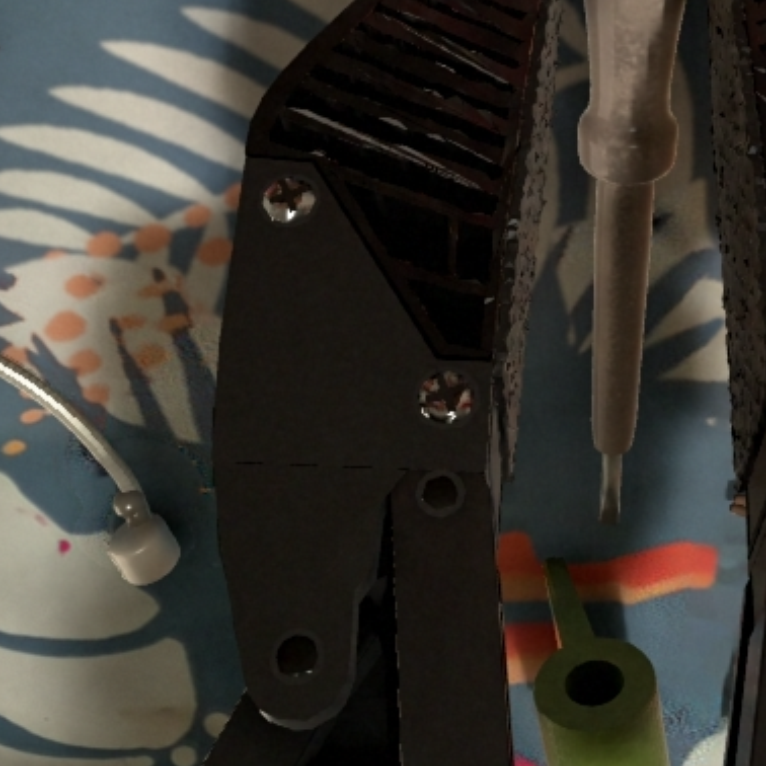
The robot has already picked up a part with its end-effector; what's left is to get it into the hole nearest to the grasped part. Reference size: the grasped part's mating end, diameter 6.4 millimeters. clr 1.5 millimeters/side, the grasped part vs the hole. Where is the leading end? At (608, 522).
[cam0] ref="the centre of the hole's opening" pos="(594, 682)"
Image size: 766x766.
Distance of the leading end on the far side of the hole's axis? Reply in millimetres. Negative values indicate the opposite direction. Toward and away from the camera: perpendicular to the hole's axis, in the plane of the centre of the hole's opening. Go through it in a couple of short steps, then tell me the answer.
Leading end at (608, 522), hole at (594, 682)
Gap along the axis ≈ 30.1 mm
Pushed straight in, it lands at (632, 672)
Its miss has a component of 4.1 px farther from the camera
Scale that way ≈ 4.84 px/mm
Offset = 4.1 / 4.84 = 0.8 mm
=> 0.8
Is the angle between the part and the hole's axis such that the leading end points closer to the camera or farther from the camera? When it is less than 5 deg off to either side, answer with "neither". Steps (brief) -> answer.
If it were straight, the part would be seen about 50° from end-on
It's seen about 48° from end-on
Its back end leans 50 - 48 = 2° closer to the camera, so its leading end points farther from the camera
=> neither
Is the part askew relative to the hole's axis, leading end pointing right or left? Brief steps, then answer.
Leading end at (608, 522)
50 mm back along its center line: (623, 233)
If it were straight, that would be at (561, 228)
The difference has a component of 59.3 px right
At about 7.62 px/mm, that's 59.3 / 7.62 = 7.8 mm
Its back end leans asin(7.8 / 50) = 9° that way, so its leading end points left
=> left
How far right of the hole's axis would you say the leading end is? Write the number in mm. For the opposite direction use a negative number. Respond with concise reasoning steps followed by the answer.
Leading end at (608, 522), hole at (594, 682)
Gap along the axis ≈ 30.1 mm
Pushed straight in, it lands at (632, 672)
Its miss has a component of 39.8 px right
Scale that way ≈ 6.4 px/mm
Offset = 39.8 / 6.4 = 6.2 mm
=> 6.2
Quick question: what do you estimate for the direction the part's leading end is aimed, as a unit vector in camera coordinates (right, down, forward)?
[-0.01, 0.87, 0.49]
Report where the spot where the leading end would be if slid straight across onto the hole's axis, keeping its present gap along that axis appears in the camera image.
(567, 533)
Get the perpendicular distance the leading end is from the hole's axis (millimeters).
6.3
